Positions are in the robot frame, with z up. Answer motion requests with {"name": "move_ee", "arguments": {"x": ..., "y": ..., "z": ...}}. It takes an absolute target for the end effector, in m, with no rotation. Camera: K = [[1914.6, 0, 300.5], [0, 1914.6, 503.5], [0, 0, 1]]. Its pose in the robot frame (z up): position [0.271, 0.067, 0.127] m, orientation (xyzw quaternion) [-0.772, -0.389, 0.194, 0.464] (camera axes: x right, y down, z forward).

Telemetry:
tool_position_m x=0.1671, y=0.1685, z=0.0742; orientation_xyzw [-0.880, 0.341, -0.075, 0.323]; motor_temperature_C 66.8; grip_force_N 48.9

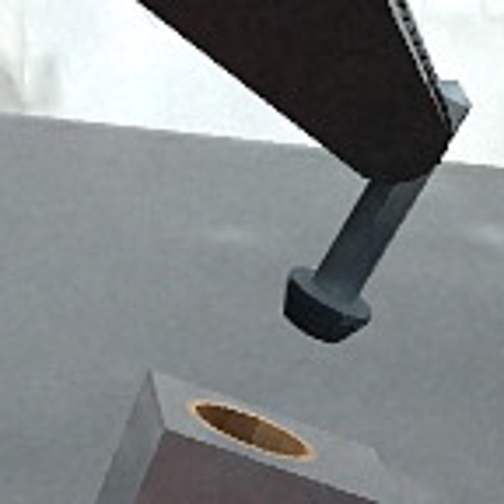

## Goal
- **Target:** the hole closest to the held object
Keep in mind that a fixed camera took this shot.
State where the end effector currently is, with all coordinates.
x=0.1671, y=0.1685, z=0.0742
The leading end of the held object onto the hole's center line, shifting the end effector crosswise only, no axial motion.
{"name": "move_ee", "arguments": {"x": 0.1695, "y": 0.1647, "z": 0.0757}}
